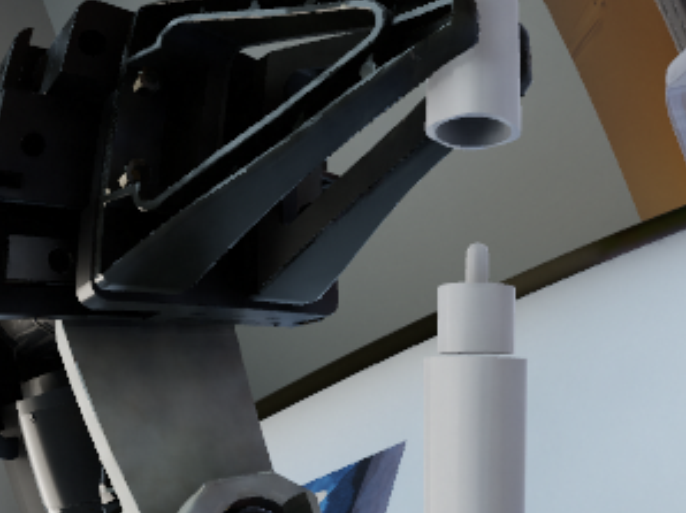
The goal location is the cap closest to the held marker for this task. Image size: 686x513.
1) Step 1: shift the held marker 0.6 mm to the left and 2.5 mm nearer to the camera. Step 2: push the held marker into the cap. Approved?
No. That move goes the wrong way. Shift the held marker 0.6 mm to the left and 2.5 mm further from the camera. Then push it straight in.

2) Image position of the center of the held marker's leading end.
[477, 243]

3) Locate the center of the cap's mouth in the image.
[473, 132]

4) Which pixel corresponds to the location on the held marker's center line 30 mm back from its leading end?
[475, 464]

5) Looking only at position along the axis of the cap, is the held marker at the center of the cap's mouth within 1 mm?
No

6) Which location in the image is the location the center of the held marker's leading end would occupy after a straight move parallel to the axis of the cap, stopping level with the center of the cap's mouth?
[477, 125]

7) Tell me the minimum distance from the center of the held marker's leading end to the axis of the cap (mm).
2.5 mm
